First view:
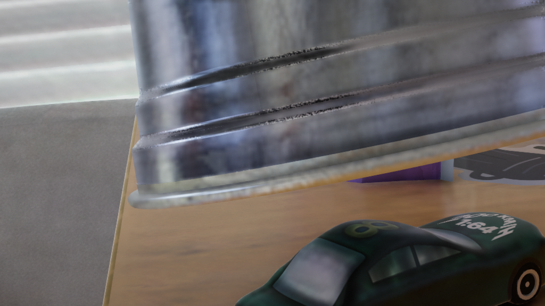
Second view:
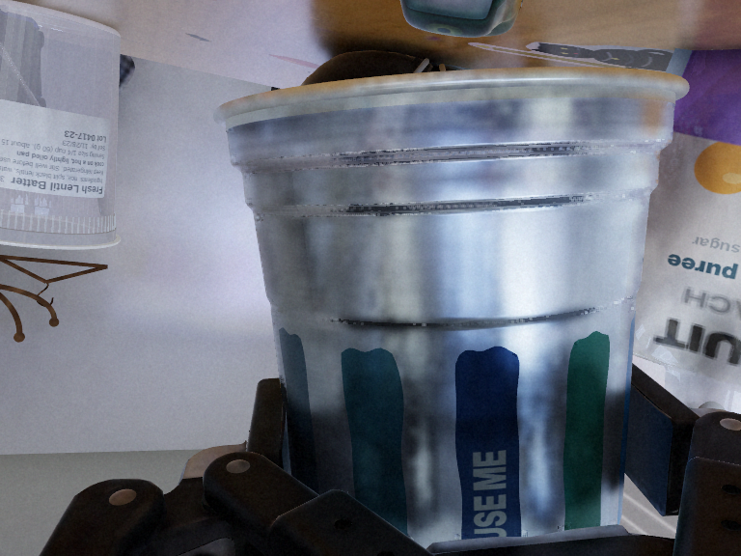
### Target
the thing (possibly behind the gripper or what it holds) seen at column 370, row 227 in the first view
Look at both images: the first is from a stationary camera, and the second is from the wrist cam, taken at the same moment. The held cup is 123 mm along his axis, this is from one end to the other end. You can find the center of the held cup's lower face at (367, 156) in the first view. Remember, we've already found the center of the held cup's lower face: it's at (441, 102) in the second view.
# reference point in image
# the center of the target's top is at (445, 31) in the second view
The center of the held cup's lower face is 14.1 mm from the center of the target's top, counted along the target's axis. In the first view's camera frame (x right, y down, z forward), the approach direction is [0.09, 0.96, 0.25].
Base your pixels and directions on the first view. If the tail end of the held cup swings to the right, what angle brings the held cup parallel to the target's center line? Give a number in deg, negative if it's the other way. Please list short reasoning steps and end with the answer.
Leading end at (367, 156)
30 mm back along its center line: (337, 8)
If it were straight, that would be at (357, 6)
The difference has a component of 19.7 px to the left
At about 5.15 px/mm, that's 19.7 / 5.15 = 3.8 mm
Its tail end leans asin(3.8 / 30) = 7° that way, so its leading end points to the right
Final answer: 7
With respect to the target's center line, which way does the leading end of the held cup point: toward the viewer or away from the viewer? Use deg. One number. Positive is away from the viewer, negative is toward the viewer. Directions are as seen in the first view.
-11
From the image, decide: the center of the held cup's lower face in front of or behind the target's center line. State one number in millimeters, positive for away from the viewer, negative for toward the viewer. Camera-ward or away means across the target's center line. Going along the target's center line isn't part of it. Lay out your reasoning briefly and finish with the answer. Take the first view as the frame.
The first view: leading end at (367, 156), target at (370, 227)
The second view: leading end at (441, 102), target at (445, 31)
Let g be the gap along the axis, d the offset away from the first view's camera, and s the offset to the right in the first view
s ≈ 0.5 mm
In the first view it looks 14.2 mm out along the axis: 0.94 g + 0.33 d = 14.2
In the second view it looks 2.1 mm across the axis (right is positive): 0.85 d - 0.53 s = 2.1
Solving: g = 14.1 mm, d = 2.8 mm
Final answer: 2.8
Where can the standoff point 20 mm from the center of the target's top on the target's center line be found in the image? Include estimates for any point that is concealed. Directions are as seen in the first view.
(363, 131)
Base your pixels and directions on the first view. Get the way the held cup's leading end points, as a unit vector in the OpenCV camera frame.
[0.20, 0.98, 0.05]
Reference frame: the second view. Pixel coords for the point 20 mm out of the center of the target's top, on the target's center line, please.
(426, 128)
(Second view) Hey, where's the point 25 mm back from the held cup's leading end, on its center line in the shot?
(444, 219)
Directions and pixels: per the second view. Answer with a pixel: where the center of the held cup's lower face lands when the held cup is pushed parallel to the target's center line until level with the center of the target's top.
(455, 35)
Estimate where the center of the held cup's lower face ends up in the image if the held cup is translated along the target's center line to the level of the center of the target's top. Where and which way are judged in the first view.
(372, 223)
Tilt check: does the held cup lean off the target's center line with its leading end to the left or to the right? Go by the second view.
Left
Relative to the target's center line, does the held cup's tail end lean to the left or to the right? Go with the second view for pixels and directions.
Right
